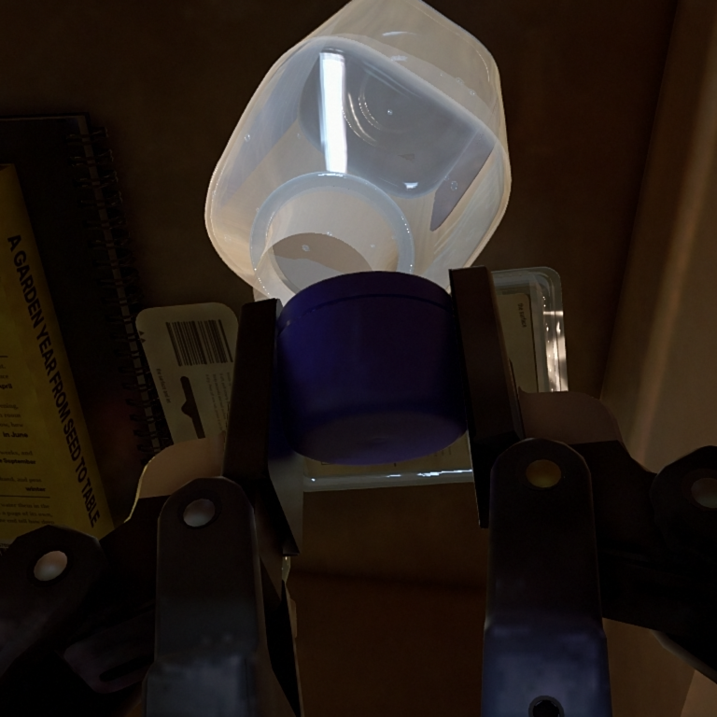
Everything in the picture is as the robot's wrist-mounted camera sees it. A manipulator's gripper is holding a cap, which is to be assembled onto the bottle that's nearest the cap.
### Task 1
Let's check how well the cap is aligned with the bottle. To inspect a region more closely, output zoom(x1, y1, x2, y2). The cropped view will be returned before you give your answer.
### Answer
zoom(180, 150, 560, 530)
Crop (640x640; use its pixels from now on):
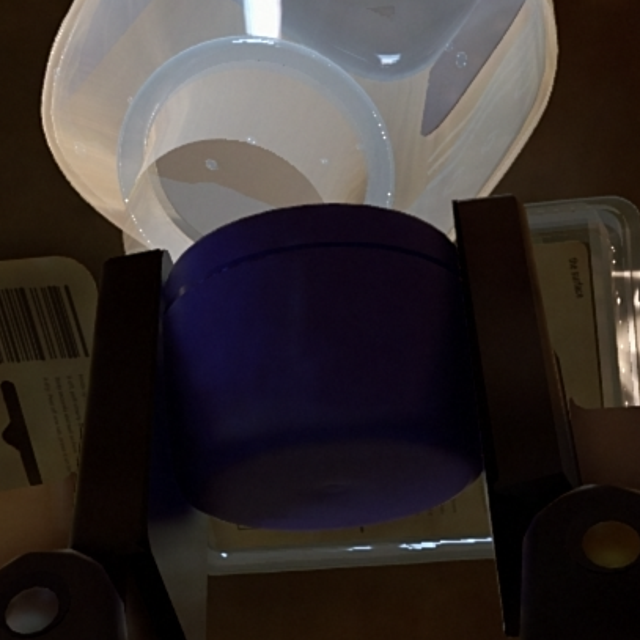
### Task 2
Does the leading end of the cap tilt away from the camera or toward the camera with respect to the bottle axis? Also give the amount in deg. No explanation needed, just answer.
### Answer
toward, 32°
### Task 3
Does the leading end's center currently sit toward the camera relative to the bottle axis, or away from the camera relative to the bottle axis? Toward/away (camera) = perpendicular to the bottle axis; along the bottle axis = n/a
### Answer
toward
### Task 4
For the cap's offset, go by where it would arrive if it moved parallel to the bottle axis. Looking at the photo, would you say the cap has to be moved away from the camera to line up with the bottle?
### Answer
Yes
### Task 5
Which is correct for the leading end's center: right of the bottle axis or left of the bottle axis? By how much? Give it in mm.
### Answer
right, 9.5 mm
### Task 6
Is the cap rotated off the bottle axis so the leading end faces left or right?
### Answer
left
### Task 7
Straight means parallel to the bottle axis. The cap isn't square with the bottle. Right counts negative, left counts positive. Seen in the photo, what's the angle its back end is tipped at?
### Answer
-21°
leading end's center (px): (313, 276)
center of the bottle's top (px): (227, 241)
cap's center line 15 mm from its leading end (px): (326, 419)
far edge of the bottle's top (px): (198, 330)
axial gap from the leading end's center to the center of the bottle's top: 11.2 mm
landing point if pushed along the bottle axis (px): (326, 229)
